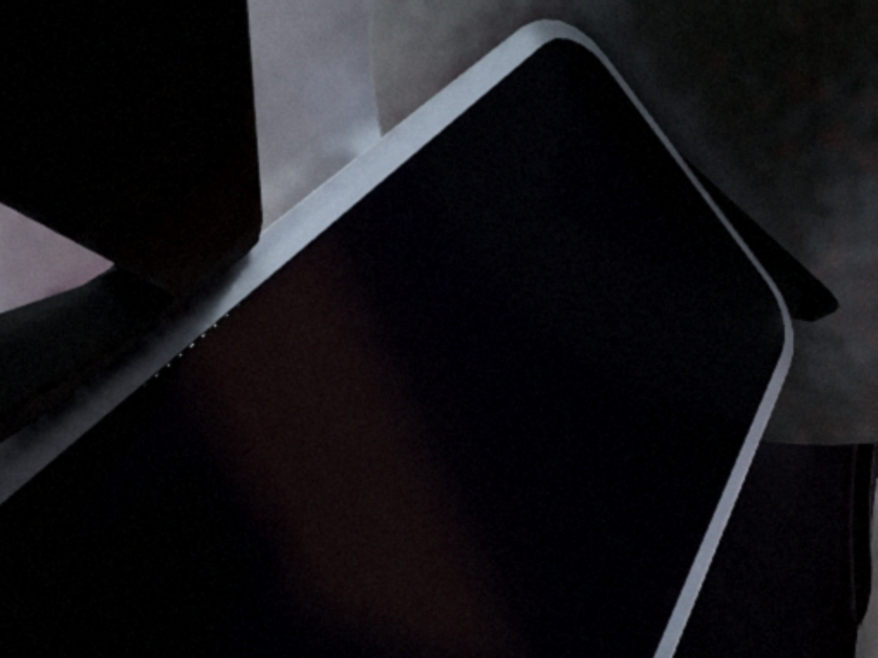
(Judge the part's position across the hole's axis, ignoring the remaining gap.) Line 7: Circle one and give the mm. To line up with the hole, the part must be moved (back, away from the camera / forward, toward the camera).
Back, away from the camera, 2.1 mm
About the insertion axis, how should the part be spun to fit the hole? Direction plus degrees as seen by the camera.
CCW 11°
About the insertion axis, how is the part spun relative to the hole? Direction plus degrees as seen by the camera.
CW 11°
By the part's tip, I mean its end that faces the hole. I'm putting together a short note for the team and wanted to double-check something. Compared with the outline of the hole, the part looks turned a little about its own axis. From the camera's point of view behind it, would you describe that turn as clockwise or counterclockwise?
Clockwise
